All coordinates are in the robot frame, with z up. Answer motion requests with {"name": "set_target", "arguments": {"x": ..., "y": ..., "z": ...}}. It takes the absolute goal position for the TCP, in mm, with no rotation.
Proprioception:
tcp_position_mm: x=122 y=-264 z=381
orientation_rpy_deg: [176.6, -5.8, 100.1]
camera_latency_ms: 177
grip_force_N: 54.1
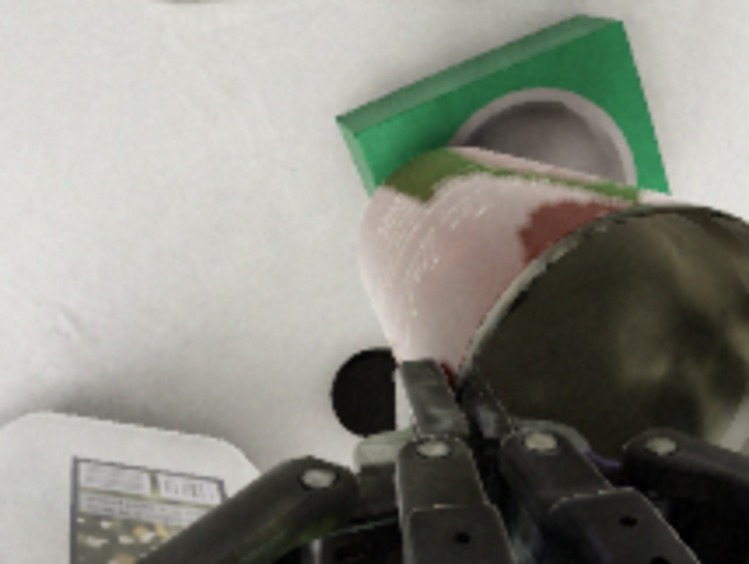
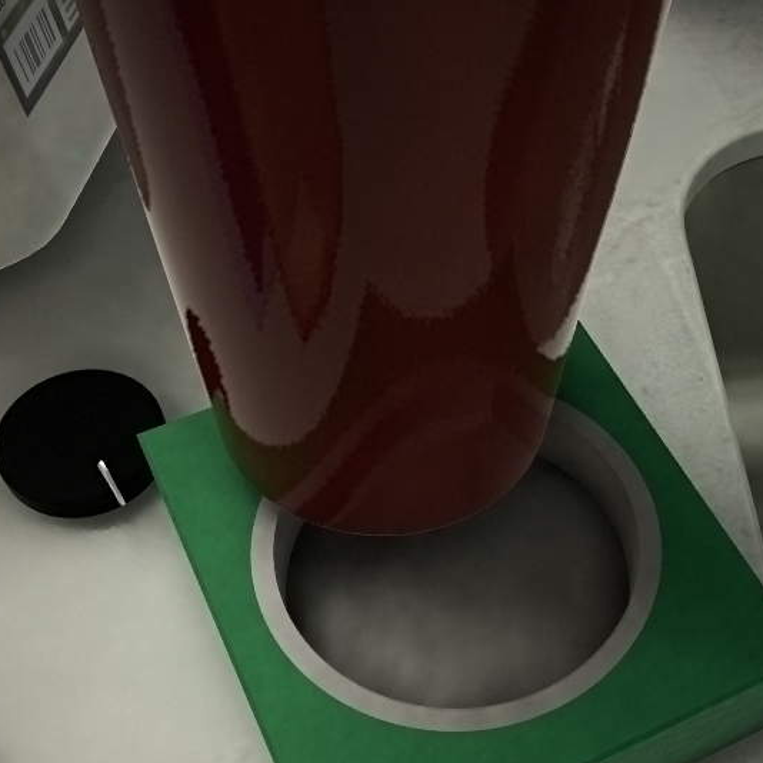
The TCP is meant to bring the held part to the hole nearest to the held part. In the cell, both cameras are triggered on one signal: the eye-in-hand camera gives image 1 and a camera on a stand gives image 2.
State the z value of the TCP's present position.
381 mm
